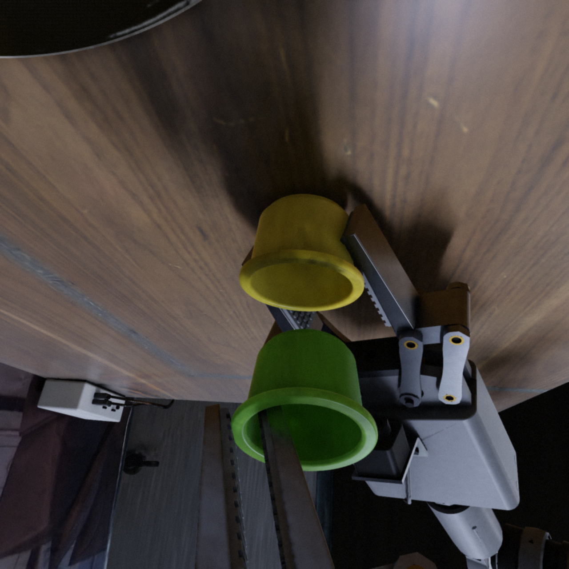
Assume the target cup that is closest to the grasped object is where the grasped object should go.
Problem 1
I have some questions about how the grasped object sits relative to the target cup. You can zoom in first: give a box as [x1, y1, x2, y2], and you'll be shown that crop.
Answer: [210, 250, 470, 510]
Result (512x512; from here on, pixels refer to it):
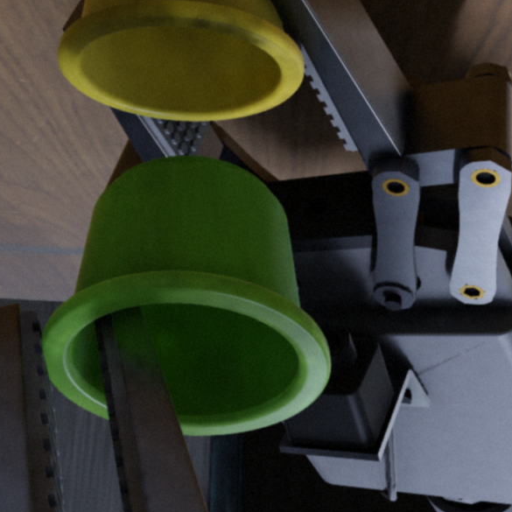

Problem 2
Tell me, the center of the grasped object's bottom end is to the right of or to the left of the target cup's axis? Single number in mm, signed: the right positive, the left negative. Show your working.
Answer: Leading end at (189, 214), target cup at (178, 75)
Gap along the axis ≈ 31.5 mm
Pushed straight in, it lands at (196, 76)
Its miss has a component of 17.5 px to the right
Scale that way ≈ 4.48 px/mm
Offset = 17.5 / 4.48 = 3.9 mm
=> 3.9

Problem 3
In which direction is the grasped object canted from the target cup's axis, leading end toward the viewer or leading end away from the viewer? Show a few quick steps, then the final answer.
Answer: If it were straight, the grasped object would be seen about 75° from end-on
It's seen about 51° from end-on
Its back end leans 75 - 51 = 24° toward the viewer, so its leading end points away from the viewer
=> Away

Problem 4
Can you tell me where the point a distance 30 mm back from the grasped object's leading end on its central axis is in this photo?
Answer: (184, 348)

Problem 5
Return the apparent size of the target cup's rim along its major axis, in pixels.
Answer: 201 px

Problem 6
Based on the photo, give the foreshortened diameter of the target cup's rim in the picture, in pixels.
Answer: 85 px

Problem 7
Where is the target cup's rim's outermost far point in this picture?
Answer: (177, 113)

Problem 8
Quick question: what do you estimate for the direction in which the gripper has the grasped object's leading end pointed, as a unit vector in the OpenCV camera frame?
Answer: [0.07, -0.65, 0.75]

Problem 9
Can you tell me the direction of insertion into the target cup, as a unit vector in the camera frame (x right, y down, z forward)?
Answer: [0.07, -0.90, 0.43]

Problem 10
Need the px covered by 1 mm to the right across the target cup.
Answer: 4.5

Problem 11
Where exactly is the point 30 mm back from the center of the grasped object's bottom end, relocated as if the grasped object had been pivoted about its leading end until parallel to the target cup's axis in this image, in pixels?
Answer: (182, 369)

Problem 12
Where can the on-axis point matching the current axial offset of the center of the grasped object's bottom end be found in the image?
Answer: (170, 213)
